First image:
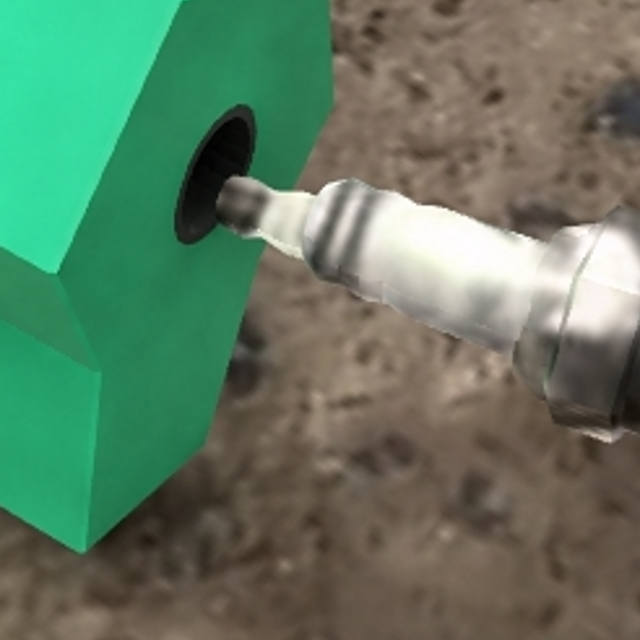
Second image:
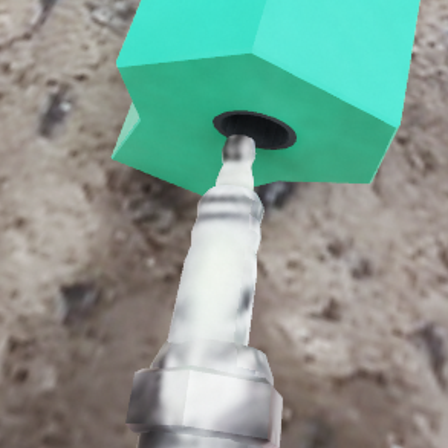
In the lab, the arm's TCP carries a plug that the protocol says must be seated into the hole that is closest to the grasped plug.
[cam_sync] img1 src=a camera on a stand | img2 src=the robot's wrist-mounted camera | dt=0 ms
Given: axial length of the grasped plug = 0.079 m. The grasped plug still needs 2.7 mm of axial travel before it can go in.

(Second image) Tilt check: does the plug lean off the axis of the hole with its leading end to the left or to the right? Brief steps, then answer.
Leading end at (240, 142)
30 mm back along its center line: (213, 315)
If it were straight, that would be at (190, 316)
The difference has a component of 21.0 px to the right
At about 6.6 px/mm, that's 21.0 / 6.6 = 3.2 mm
Its rear end leans asin(3.2 / 30) = 6° that way, so its leading end points to the left
Answer: left
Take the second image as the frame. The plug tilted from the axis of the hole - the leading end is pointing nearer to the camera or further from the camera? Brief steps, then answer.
If it were straight, the plug would be seen about 68° from end-on
It's seen about 60° from end-on
Its rear end leans 68 - 60 = 8° nearer to the camera, so its leading end points further from the camera
Answer: further
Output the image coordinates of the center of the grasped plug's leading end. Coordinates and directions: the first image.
(228, 201)
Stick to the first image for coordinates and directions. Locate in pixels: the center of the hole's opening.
(216, 175)
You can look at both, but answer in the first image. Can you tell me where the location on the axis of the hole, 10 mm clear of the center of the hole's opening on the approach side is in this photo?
(296, 219)
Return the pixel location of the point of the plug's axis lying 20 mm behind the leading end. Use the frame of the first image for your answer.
(402, 257)
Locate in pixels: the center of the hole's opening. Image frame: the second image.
(254, 130)
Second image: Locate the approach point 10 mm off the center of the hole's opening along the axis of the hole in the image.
(240, 182)
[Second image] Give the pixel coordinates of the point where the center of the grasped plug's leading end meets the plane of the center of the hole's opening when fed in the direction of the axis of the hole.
(244, 128)
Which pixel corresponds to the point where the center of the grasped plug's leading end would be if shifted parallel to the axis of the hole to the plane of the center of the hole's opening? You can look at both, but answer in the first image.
(206, 189)
